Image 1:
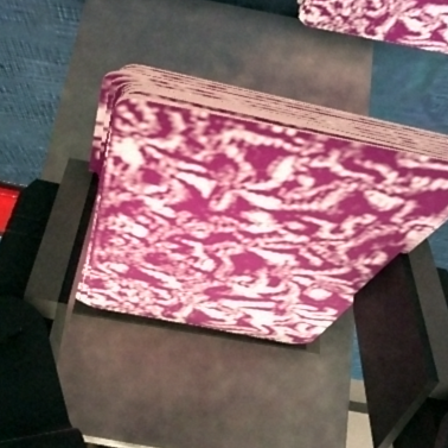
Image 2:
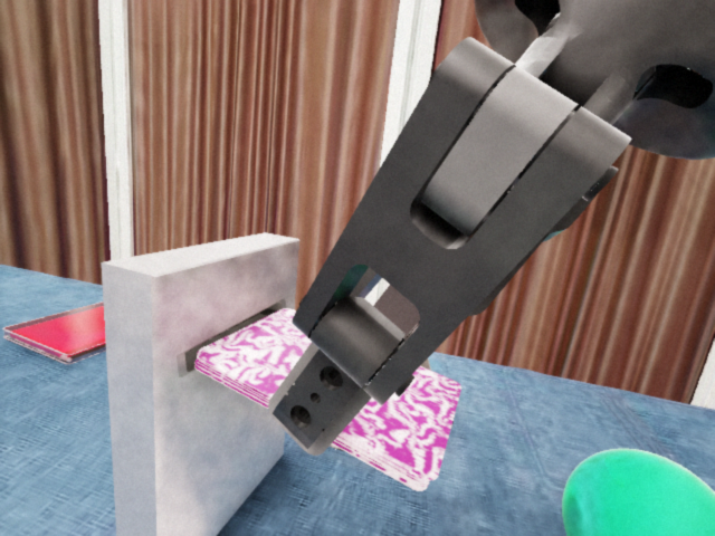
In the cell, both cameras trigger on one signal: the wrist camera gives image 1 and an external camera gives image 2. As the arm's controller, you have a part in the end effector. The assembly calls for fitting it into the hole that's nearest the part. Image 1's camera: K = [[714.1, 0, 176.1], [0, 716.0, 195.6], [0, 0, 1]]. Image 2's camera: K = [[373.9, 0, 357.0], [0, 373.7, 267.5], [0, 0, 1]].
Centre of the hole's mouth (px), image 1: x=186, y=313
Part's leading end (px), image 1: x=188, y=314
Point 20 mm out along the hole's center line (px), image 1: x=196, y=295
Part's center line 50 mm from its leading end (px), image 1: x=238, y=230
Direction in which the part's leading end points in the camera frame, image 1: [-0.18, 0.47, 0.86]
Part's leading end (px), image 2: x=245, y=330
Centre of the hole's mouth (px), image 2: x=243, y=330
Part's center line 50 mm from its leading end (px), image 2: x=349, y=381
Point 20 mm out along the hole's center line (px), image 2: x=283, y=342
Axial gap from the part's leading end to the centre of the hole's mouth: 1.6 mm
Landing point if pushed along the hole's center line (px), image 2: x=242, y=329
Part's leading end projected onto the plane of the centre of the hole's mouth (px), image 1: x=187, y=315

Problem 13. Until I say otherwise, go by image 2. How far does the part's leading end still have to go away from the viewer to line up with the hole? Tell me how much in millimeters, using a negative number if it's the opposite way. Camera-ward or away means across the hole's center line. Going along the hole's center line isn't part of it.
0.6

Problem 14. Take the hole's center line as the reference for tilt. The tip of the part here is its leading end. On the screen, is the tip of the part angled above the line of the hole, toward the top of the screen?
Yes

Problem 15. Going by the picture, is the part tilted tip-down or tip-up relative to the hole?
tip-up

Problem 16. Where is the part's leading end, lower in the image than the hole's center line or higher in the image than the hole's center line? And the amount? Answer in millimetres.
Higher, 0.2 mm
